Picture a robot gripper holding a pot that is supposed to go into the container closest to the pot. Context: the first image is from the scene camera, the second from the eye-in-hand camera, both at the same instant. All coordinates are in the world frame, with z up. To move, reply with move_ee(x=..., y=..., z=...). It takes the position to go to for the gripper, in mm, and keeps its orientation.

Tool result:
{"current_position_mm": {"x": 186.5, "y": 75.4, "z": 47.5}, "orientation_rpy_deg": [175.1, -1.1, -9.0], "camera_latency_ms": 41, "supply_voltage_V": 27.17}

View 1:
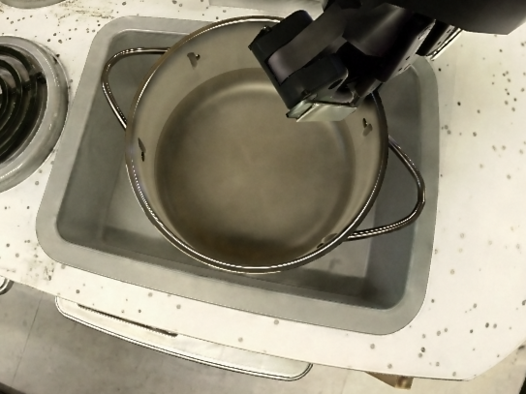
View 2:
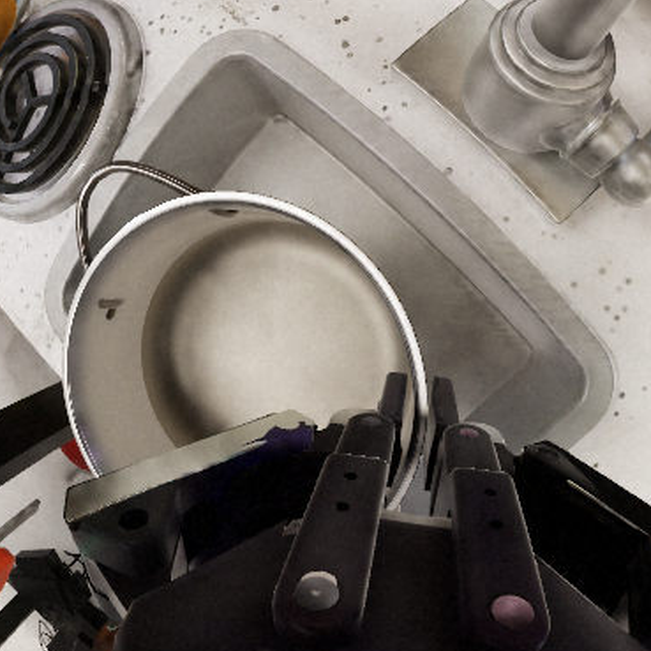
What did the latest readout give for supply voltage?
27.17 V
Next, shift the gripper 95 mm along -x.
move_ee(x=91.5, y=75.4, z=47.5)
